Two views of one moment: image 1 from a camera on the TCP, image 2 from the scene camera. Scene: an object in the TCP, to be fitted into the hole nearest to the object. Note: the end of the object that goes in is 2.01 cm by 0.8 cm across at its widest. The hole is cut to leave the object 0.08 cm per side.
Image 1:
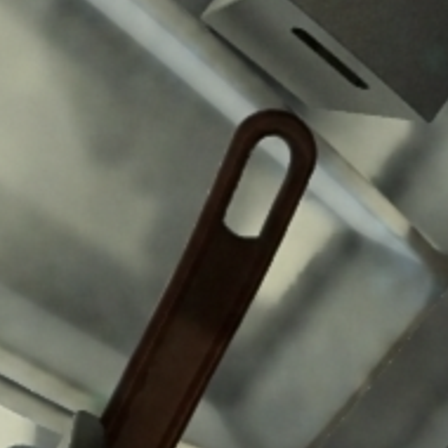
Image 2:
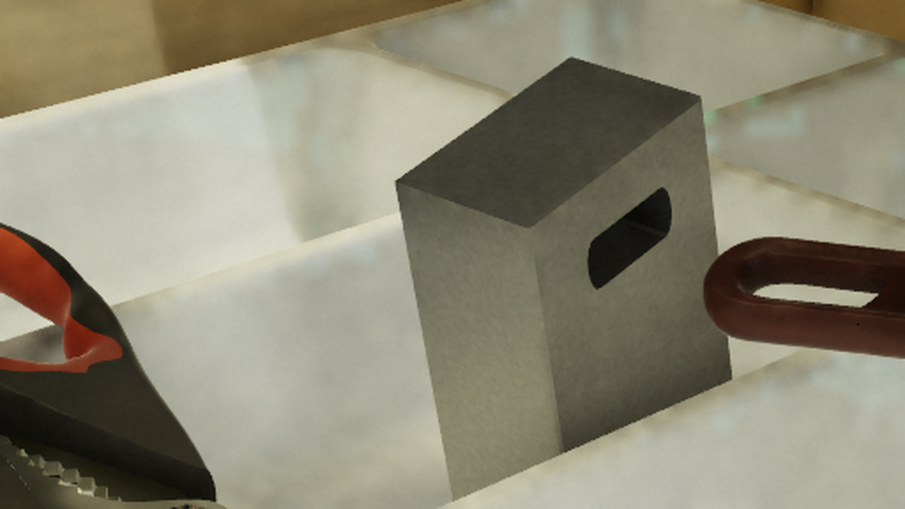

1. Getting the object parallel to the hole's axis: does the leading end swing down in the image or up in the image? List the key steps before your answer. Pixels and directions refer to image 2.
Leading end at (708, 281)
30 mm back along its center line: (883, 304)
If it were straight, that would be at (864, 336)
The difference has a component of 36.4 px up in the image
At about 6.52 px/mm, that's 36.4 / 6.52 = 5.6 mm
Its tail end leans asin(5.6 / 30) = 11° that way, so its leading end points down in the image
Answer: Up

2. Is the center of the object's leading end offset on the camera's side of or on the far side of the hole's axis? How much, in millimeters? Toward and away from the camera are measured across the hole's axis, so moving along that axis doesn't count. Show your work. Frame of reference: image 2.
Image 2: leading end at (708, 281), hole at (630, 238)
Image 1: leading end at (291, 112), hole at (330, 58)
Let g be the gap along the axis, d the offset away from image 2's camera, and s the offset downward in image 2
s ≈ 2.4 mm
In image 2 it looks 14.1 mm out along the axis: 0.82 g + 0.57 d = 14.1
In image 1 it looks 0.3 mm across the axis (right is positive): 0.56 d - 0.83 s = 0.3
Solving: g = 14.4 mm, d = 4.1 mm
Answer: Far side, 4.1 mm

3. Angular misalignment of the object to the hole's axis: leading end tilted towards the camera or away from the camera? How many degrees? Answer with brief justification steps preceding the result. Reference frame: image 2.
If it were straight, the object would be seen about 57° from end-on
It's seen about 64° from end-on
Its tail end leans 64 - 57 = 7° away from the camera, so its leading end points towards the camera
Answer: Towards, 7 degrees

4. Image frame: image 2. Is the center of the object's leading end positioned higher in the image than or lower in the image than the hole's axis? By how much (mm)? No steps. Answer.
Lower, 2.4 mm

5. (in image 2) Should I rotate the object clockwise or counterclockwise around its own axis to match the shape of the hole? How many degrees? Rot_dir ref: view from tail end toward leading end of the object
Clockwise, 5 degrees

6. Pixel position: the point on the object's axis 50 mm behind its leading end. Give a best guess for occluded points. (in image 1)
(197, 315)

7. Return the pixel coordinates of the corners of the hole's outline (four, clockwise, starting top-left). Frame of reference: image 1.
(287, 28), (299, 25), (374, 90), (357, 89)

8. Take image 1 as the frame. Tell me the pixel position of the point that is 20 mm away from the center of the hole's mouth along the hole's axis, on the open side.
(276, 130)

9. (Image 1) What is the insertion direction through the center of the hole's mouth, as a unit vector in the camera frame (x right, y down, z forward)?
[0.61, -0.79, -0.08]

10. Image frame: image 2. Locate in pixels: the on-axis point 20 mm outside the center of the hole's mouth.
(729, 272)

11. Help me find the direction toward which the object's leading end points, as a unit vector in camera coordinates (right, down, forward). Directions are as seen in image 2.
[-0.85, -0.11, 0.51]

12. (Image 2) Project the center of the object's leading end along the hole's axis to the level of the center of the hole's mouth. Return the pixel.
(639, 257)

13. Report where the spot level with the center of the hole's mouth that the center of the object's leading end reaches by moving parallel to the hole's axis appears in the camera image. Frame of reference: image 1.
(328, 63)

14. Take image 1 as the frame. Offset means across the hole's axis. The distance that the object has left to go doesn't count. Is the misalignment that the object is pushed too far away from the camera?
Yes

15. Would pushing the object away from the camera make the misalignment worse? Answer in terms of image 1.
Yes
